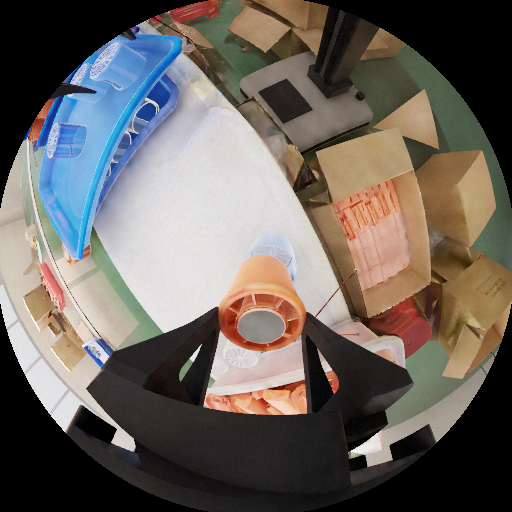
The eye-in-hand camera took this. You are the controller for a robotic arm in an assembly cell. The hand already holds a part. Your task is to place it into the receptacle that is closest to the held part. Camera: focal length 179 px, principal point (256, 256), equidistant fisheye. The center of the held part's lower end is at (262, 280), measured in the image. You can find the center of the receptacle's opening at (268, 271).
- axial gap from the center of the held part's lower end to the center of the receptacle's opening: 19.8 mm
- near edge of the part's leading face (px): (267, 255)
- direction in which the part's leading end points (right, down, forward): [0.04, -0.38, 0.93]
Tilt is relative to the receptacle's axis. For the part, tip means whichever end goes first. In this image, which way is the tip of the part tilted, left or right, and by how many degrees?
Left, 6 degrees
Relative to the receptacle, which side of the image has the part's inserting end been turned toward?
Left
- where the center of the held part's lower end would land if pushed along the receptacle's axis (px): (264, 271)
